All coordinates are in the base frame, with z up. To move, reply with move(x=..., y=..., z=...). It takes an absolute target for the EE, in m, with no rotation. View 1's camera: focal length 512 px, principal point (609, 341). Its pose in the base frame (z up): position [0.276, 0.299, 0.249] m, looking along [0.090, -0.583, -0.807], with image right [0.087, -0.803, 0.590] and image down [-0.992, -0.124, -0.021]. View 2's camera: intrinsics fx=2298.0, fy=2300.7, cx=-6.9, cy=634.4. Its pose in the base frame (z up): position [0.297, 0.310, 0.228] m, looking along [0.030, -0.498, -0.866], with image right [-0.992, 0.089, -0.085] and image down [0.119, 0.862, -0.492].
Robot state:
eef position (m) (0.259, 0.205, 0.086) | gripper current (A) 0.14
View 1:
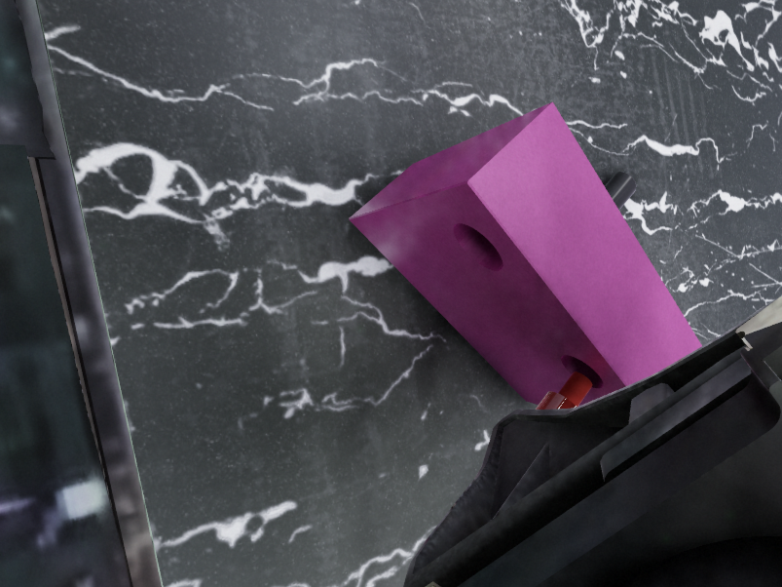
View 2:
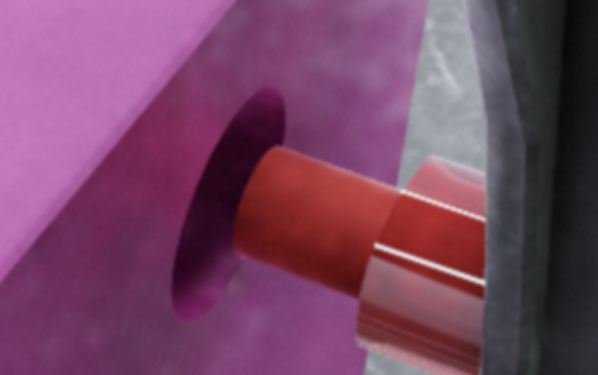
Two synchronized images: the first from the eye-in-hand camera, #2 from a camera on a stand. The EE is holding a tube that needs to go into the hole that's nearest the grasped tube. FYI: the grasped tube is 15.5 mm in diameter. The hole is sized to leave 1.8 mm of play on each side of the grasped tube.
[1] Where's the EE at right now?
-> (0.259, 0.205, 0.086)

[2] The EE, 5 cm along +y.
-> move(x=0.259, y=0.255, z=0.086)
